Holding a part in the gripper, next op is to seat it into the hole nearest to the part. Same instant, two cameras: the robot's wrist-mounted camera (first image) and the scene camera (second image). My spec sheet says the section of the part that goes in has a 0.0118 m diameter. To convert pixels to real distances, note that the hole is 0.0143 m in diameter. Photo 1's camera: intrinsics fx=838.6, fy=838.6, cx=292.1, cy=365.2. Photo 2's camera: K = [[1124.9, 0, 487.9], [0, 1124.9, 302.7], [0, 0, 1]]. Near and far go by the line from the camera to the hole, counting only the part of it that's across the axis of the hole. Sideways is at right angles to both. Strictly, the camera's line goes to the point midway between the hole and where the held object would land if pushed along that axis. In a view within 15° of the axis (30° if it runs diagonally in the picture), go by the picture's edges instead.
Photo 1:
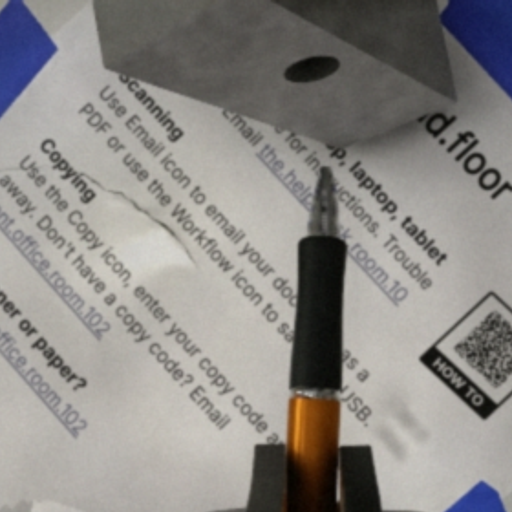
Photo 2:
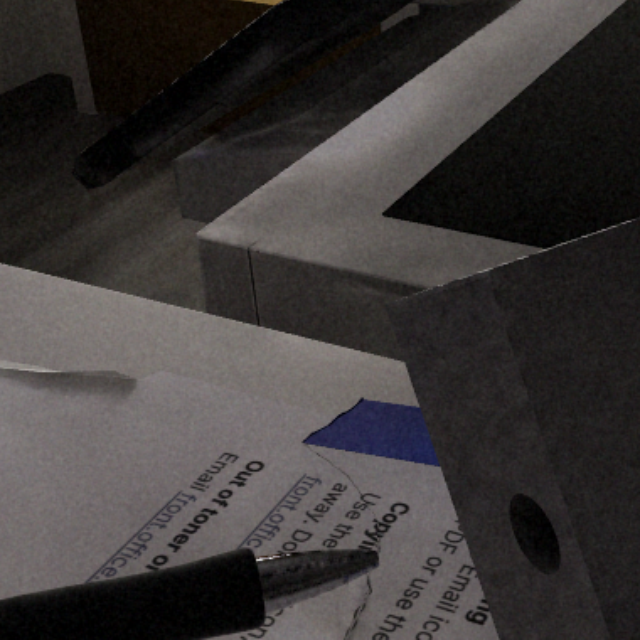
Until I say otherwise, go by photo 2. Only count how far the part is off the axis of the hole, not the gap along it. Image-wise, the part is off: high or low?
High
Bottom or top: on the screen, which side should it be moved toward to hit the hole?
bottom
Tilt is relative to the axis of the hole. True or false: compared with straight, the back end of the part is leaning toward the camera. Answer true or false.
false
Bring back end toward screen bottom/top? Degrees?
Toward screen bottom, 11.7°
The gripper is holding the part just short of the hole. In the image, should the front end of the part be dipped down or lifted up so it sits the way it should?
up
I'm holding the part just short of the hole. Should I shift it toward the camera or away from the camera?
I should shift it away from the camera.
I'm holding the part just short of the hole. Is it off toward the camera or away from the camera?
It's off toward the camera.
